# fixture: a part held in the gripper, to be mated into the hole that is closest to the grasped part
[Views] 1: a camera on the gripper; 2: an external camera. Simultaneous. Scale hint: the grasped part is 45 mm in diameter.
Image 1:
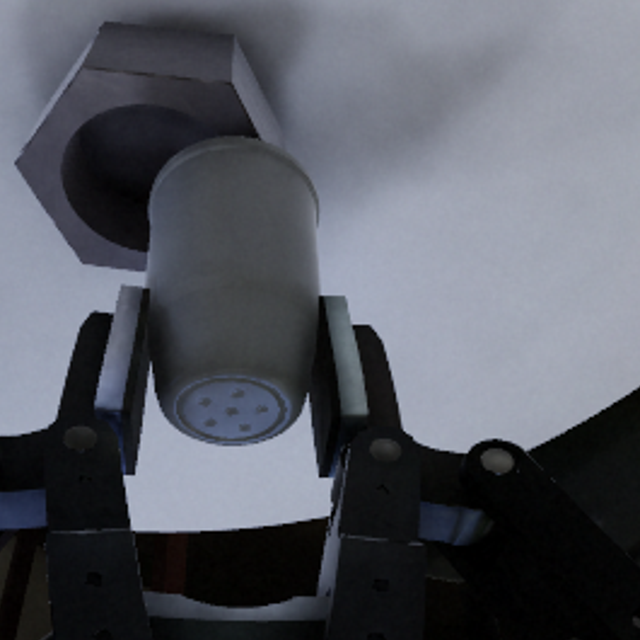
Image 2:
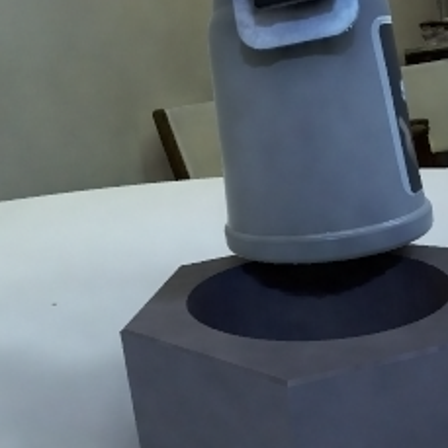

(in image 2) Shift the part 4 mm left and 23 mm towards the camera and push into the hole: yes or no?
Yes. It's already straight, so go ahead.

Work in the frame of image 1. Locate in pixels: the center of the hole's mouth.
[149, 184]

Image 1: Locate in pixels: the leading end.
[234, 206]

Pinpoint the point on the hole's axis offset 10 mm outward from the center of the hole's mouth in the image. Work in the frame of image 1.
[145, 205]

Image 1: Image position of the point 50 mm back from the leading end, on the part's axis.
[232, 335]

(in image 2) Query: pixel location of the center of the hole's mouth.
[311, 287]

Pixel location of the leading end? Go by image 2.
[325, 234]

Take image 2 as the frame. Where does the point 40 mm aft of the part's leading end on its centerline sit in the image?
[299, 60]

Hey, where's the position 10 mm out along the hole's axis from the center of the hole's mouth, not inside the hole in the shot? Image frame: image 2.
[305, 239]

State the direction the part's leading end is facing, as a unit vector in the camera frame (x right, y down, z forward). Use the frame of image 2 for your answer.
[0.19, 0.97, 0.14]

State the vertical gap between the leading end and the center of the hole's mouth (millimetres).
4 mm

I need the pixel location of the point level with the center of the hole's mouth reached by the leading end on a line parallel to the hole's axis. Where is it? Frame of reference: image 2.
[327, 252]

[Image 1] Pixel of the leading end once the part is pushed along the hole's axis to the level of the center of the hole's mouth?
[234, 197]
